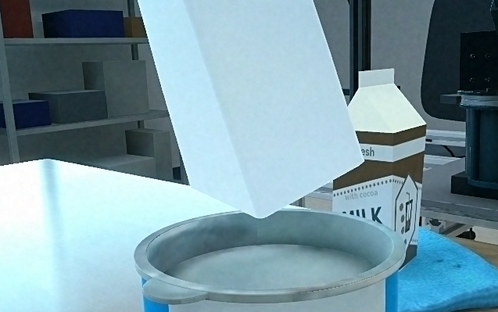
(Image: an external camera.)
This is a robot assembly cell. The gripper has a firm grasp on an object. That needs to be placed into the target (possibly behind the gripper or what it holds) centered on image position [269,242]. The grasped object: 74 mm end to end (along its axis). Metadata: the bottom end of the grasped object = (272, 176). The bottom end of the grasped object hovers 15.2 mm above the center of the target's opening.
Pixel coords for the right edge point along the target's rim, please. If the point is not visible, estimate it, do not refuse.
(390, 238)

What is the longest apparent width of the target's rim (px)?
246

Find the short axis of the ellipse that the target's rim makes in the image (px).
78

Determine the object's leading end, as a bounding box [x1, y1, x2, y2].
[188, 138, 367, 225]

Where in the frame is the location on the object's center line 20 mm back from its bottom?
(250, 104)

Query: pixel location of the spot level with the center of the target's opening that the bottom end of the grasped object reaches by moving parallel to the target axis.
(274, 231)

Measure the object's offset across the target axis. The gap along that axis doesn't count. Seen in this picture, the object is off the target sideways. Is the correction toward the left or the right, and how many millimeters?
Toward the left, 1.4 mm

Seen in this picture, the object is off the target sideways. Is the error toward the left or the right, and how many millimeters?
Toward the right, 1.4 mm

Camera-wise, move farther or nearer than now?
Nearer

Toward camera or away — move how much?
8.8 mm toward the camera.

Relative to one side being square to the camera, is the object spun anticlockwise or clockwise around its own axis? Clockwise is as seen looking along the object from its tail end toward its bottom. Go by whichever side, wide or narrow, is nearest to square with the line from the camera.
Anticlockwise

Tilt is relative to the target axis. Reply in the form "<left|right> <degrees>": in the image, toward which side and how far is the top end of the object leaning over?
left 14

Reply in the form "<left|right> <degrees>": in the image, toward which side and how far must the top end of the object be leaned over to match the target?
right 14

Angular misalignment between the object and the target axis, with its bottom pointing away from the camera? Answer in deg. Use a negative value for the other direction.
13

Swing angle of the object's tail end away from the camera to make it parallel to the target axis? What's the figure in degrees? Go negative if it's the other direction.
13
